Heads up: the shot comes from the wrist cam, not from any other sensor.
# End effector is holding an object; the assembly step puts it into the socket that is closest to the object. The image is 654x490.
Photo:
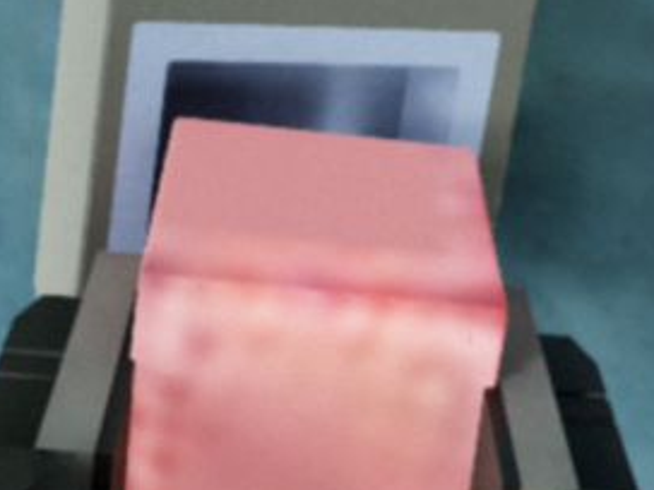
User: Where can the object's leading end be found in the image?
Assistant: (307, 272)
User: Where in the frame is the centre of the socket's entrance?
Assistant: (297, 207)
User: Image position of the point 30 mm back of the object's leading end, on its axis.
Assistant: (302, 435)
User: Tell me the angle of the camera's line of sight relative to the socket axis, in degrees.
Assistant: 33°
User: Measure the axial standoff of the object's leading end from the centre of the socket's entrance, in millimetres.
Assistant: 6 mm
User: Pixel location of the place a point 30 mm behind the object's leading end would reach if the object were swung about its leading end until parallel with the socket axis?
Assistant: (378, 437)
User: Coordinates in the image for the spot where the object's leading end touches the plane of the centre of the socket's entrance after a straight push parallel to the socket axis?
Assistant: (294, 243)
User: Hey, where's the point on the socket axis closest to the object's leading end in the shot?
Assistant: (310, 234)
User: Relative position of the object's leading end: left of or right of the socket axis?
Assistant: Left
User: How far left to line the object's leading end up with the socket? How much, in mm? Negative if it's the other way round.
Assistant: -2
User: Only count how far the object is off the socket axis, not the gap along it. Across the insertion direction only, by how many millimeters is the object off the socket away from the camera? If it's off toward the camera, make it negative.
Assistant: +4 mm
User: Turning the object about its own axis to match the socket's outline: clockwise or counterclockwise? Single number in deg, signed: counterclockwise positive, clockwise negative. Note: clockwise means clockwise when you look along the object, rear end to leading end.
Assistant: -1
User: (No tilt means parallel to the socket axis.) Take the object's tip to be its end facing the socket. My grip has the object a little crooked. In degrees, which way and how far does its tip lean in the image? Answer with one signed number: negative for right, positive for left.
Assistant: -13°
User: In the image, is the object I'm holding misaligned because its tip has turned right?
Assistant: Yes
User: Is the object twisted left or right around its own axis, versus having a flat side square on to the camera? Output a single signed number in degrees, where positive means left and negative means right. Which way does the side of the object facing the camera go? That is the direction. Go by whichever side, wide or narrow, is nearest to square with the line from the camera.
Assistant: -6
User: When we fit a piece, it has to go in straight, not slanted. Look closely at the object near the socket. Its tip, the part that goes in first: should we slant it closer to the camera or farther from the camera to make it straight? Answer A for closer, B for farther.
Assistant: A
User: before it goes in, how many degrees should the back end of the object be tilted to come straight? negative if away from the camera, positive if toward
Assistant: -7°
